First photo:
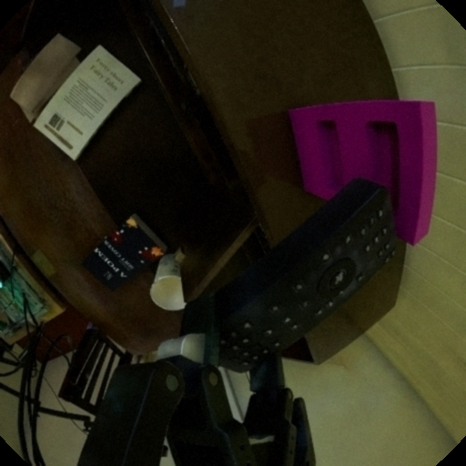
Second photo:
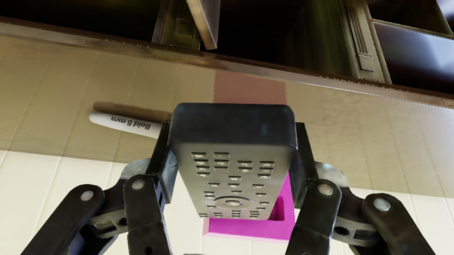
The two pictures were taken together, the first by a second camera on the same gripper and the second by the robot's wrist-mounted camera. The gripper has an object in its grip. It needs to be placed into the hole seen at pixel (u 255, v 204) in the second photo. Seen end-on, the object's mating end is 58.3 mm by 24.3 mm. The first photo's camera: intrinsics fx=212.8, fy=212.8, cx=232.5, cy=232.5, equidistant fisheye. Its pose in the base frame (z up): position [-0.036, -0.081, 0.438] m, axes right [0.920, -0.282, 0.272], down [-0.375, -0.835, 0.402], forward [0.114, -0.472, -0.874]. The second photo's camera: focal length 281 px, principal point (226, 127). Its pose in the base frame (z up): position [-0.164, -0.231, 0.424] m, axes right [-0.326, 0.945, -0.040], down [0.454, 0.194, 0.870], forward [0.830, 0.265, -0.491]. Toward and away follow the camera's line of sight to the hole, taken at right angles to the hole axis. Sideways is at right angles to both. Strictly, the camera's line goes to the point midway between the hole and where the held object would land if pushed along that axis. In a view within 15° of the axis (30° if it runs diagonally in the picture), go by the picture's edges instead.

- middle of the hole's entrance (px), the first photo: (383, 169)
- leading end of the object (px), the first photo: (381, 214)
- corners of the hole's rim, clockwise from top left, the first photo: (364, 120), (397, 122), (397, 218), (369, 205)
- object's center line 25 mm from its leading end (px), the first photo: (356, 240)
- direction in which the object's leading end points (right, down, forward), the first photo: [0.77, -0.63, -0.08]
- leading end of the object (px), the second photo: (233, 206)
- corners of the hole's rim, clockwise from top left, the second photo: (226, 186), (283, 195), (284, 222), (224, 214)
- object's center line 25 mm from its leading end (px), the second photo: (233, 197)
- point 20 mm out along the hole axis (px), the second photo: (265, 199)
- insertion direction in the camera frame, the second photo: [-0.33, 0.45, 0.83]
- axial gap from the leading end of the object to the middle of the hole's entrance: 10.2 mm
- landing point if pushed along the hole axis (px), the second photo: (229, 208)
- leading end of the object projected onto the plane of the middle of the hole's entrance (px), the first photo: (390, 209)

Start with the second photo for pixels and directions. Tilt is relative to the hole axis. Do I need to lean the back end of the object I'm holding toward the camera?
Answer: No.

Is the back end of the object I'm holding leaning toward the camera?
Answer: Yes.

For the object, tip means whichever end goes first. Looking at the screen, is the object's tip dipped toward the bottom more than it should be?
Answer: Yes

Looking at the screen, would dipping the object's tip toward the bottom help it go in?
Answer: No

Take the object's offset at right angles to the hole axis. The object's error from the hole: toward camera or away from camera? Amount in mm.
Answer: Toward camera, 24.6 mm.

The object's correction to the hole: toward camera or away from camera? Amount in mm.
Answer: Away from camera, 24.6 mm.

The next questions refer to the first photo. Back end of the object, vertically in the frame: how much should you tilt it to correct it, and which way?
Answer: 16°, up

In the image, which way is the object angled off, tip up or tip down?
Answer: Tip up
